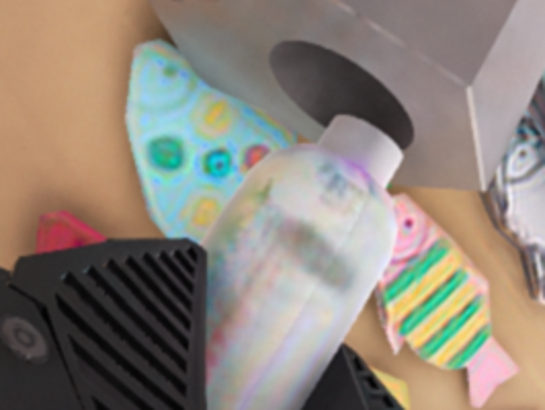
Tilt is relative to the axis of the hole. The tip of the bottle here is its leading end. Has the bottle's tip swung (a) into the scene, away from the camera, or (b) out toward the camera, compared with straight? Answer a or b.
b

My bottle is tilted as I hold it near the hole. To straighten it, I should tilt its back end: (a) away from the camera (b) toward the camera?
b

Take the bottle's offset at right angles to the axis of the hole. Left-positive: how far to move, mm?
8.8 mm

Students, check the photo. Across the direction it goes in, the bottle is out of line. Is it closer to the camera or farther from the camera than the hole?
Farther

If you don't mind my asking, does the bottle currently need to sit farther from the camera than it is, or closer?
closer

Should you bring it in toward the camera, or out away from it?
In toward the camera
